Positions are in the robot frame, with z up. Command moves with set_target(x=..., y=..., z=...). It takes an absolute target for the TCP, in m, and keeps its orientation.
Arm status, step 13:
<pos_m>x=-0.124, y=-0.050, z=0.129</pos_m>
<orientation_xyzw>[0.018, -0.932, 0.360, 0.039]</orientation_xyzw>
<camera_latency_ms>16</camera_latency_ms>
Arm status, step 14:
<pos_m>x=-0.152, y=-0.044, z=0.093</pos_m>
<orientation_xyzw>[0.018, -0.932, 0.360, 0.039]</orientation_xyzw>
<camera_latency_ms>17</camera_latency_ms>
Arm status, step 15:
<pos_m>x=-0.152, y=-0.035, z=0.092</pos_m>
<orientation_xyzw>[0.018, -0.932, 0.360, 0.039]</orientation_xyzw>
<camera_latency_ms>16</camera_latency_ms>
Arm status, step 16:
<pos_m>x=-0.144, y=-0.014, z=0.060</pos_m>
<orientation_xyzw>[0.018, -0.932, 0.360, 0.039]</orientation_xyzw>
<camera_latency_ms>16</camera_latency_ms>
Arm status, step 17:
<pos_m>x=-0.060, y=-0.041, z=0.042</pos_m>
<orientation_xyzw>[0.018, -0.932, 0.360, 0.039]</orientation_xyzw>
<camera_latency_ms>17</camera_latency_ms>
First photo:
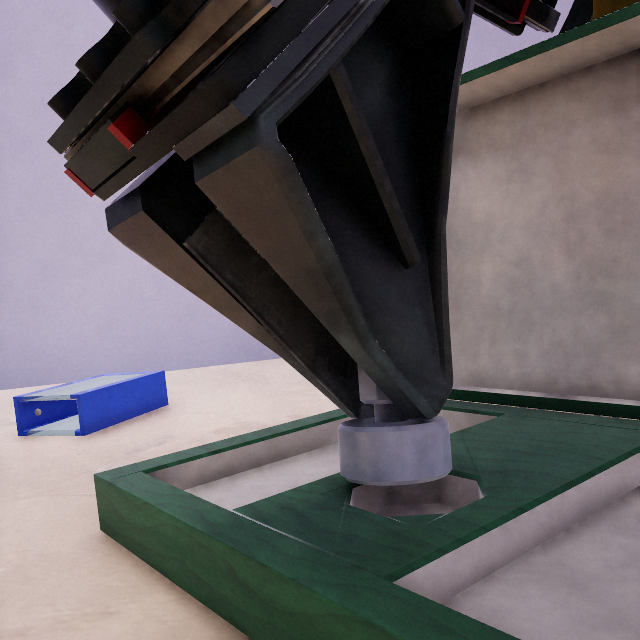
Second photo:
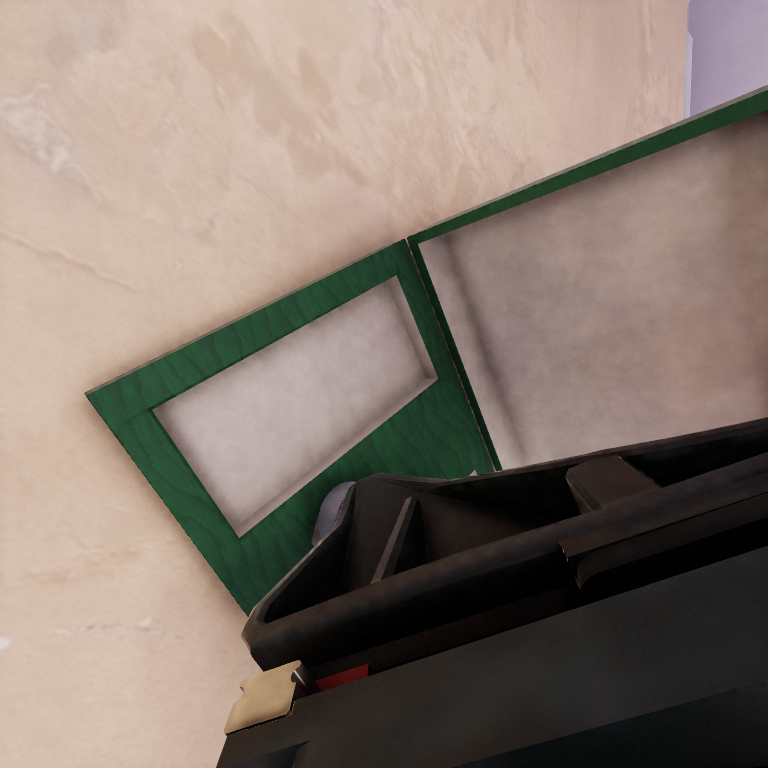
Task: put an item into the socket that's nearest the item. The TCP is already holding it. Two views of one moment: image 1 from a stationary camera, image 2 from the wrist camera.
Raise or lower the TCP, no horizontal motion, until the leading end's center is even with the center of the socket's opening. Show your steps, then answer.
Now at x=-0.060, y=-0.041, z=0.042
Move by x=0.000, y=0.000, z=-0.002
x: -0.060 + 0.000 = -0.060
y: -0.041 + 0.000 = -0.041
z: 0.042 - 0.002 = 0.040
Answer: set_target(x=-0.060, y=-0.041, z=0.040)
